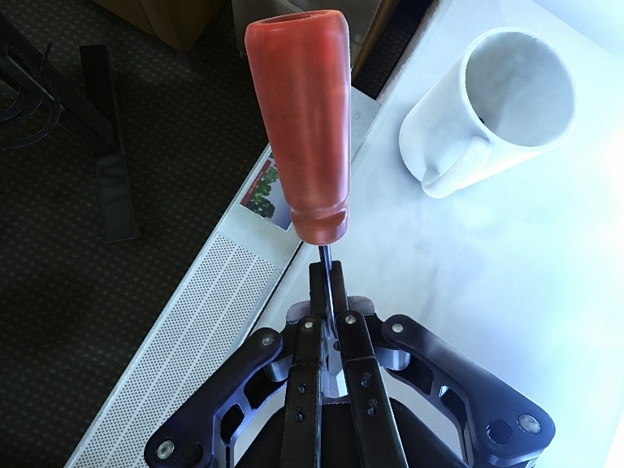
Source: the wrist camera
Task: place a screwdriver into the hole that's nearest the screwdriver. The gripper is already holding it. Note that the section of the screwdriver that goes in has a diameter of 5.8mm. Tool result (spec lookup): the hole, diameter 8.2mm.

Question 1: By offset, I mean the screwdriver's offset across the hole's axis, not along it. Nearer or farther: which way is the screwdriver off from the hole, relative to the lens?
Farther

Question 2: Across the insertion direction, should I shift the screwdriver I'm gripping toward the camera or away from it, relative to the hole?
I should shift it toward the camera.

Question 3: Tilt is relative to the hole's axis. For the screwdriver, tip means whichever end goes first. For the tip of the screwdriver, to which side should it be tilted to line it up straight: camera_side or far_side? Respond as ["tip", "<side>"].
["tip", "camera_side"]

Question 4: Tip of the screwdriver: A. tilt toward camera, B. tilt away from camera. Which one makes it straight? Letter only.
A

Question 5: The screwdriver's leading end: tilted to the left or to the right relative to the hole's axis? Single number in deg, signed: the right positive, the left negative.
-1

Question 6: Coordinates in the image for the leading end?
(336, 337)

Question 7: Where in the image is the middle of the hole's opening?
(340, 345)

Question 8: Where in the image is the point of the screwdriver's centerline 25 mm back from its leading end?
(333, 314)

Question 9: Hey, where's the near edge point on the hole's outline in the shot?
(341, 350)

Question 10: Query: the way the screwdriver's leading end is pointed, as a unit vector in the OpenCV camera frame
[0.13, 0.77, 0.62]

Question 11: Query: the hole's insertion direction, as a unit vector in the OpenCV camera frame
[0.16, 0.91, 0.39]

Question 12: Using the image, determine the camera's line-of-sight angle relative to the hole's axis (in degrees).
47 deg

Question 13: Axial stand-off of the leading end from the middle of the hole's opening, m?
0.0051 m

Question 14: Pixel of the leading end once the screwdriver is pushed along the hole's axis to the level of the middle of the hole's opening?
(337, 343)

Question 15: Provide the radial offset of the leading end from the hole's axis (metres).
0.0030 m
